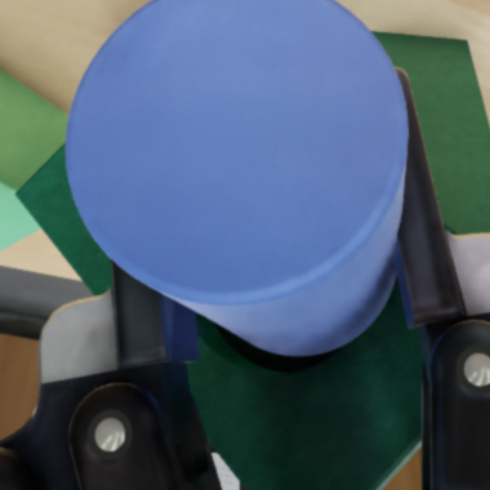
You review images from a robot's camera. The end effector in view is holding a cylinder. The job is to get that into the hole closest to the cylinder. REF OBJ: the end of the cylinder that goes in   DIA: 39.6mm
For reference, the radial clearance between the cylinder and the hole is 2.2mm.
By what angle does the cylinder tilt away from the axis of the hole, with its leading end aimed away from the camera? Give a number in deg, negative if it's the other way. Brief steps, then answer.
Leading end at [299, 251]
50 mm back along its center line: [267, 177]
If it were straight, that would be at [204, 207]
The difference has a component of 44.3 px towards the camera
At about 6.53 px/mm, that's 44.3 / 6.53 = 6.8 mm
Its rear end leans asin(6.8 / 50) = 8° that way, so its leading end points away from the camera
Final answer: 8

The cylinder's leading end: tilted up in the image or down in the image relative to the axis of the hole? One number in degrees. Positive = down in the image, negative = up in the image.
8

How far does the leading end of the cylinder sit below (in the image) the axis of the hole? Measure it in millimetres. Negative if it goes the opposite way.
-3.8

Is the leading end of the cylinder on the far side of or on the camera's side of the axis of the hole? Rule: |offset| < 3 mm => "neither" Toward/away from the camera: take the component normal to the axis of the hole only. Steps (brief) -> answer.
Leading end at [299, 251], hole at [274, 261]
Gap along the axis ≈ 7.8 mm
Pushed straight in, it lands at [309, 256]
Its miss has a component of 30.1 px towards the camera
Scale that way ≈ 4.56 px/mm
Offset = 30.1 / 4.56 = 6.6 mm
Final answer: camera's side
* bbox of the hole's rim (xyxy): [179, 158, 377, 373]
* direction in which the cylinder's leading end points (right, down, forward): [0.07, 0.40, 0.91]
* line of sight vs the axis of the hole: 19 degrees
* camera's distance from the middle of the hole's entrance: 16.8 cm
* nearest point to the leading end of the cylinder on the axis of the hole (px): [263, 257]
